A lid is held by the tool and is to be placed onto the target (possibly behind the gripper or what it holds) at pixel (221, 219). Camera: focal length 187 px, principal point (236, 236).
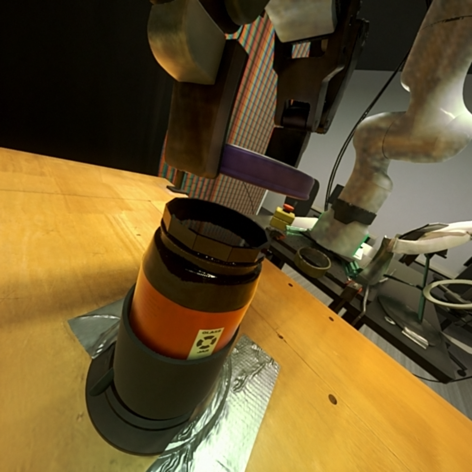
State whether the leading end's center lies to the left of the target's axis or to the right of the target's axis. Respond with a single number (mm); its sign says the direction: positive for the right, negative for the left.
2.5

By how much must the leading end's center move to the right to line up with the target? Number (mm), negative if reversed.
-2.5

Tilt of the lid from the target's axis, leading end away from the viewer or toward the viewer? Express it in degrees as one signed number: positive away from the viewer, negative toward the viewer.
-2
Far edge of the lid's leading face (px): (243, 174)
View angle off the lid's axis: 87°
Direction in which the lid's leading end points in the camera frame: [-0.31, 0.89, 0.34]
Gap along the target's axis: 25.5 mm
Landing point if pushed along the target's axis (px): (225, 221)
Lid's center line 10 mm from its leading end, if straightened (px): (250, 156)
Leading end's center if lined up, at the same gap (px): (238, 174)
